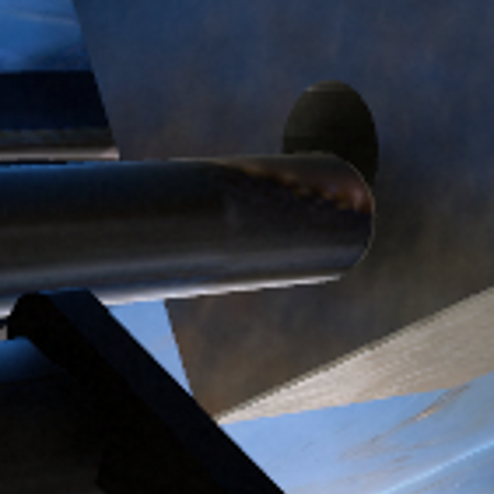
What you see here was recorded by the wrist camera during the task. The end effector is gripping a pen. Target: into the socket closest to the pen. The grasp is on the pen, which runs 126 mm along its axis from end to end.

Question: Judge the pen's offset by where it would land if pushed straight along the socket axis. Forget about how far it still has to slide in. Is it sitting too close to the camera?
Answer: Yes
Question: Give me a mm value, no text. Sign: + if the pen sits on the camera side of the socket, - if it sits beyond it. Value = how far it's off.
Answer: 3
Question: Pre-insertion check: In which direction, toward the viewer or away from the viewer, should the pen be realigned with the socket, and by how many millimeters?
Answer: Away from the viewer, 3 mm
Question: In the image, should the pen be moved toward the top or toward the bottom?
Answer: Top
